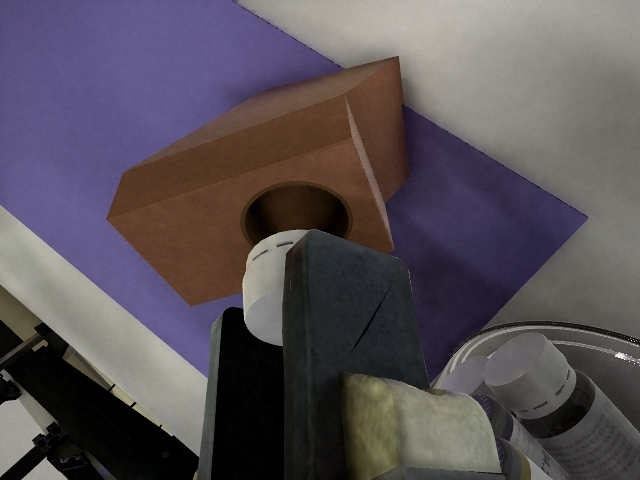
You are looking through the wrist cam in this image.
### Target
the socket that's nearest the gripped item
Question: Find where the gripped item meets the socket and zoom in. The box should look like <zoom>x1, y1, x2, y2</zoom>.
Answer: <zoom>160, 130, 390, 360</zoom>
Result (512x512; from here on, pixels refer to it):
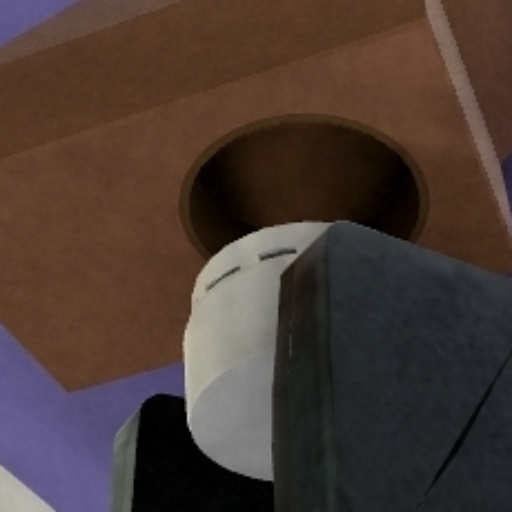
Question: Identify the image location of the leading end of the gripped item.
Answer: [305, 297]
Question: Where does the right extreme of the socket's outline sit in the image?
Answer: [419, 207]
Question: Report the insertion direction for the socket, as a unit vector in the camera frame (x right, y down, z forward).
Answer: [-0.05, -0.72, 0.69]
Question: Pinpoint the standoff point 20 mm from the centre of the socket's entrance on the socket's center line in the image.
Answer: [309, 367]
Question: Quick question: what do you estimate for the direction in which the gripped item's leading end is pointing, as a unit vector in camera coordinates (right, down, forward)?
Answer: [-0.09, -0.74, 0.66]
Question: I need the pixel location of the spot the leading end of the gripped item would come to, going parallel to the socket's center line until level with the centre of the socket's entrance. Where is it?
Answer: [302, 199]
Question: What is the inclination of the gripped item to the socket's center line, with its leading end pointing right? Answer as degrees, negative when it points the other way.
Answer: -2
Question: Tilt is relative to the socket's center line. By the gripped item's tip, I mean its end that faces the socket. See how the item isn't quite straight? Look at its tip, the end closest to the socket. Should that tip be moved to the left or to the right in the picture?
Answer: Right
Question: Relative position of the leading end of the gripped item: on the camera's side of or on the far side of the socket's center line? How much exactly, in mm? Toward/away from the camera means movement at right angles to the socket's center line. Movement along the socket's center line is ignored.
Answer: 1.6 mm to the camera's side
